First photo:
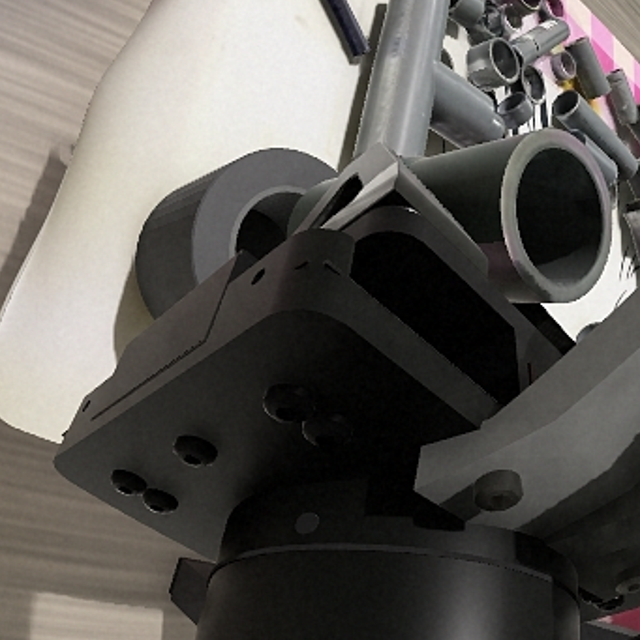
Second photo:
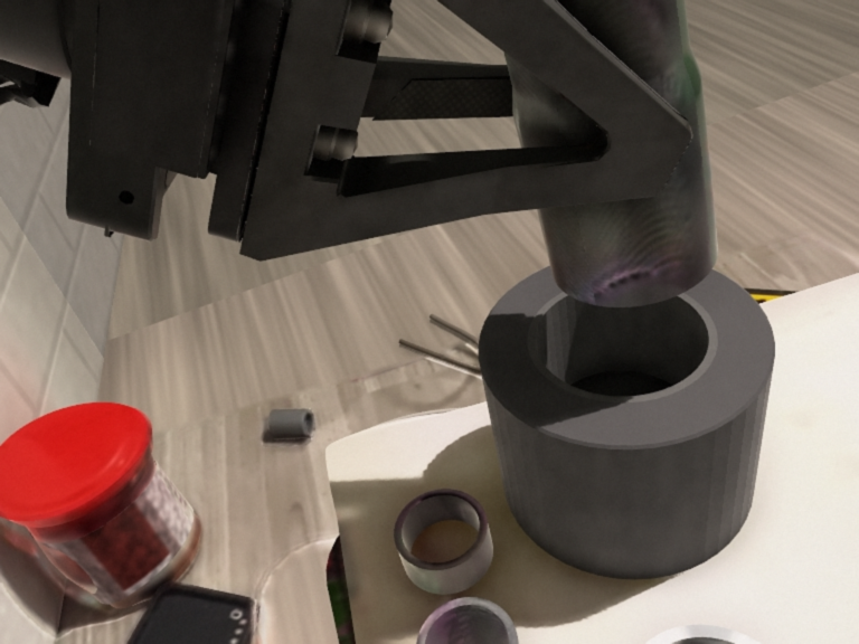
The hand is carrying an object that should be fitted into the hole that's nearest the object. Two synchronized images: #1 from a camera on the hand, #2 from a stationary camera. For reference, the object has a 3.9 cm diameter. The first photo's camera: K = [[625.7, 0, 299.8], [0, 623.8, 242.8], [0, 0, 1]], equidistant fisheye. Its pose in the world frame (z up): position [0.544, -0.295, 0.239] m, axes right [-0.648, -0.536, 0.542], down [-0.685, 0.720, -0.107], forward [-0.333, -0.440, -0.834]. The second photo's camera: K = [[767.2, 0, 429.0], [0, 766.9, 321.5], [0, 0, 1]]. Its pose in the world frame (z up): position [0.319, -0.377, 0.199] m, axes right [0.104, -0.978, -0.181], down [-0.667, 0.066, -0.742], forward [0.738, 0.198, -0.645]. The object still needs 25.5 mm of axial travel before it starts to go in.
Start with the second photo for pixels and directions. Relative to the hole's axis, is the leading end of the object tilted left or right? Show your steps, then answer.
Leading end at [632, 258]
50 mm back along its center line: [597, 59]
If it were straight, that would be at [629, 58]
The difference has a component of 32.4 px left
At about 5.14 px/mm, that's 32.4 / 5.14 = 6.3 mm
Its rear end leans asin(6.3 / 50) = 7° that way, so its leading end points right
So: right
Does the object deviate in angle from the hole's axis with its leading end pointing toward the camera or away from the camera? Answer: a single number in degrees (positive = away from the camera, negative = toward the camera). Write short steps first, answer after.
If it were straight, the object would be seen about 53° from end-on
It's seen about 55° from end-on
Its rear end leans 55 - 53 = 2° away from the camera, so its leading end points toward the camera
So: -2
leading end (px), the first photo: [342, 239]
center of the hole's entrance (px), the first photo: [292, 253]
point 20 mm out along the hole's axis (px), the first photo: [325, 247]
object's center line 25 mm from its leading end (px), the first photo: [386, 234]
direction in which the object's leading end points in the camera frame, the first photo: [-0.44, 0.05, 0.90]
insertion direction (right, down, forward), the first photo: [-0.54, 0.11, 0.83]
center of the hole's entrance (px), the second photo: [619, 335]
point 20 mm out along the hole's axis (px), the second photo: [617, 276]
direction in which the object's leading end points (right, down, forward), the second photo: [0.29, 0.76, 0.58]
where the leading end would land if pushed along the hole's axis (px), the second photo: [633, 335]
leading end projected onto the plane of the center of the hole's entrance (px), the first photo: [298, 247]
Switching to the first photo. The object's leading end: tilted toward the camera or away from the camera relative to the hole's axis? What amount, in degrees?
7 deg away
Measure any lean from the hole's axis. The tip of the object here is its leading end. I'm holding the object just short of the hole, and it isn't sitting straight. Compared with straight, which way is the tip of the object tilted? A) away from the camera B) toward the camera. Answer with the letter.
A
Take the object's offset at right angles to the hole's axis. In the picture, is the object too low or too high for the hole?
It's too high in the picture.
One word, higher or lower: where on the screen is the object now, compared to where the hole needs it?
higher
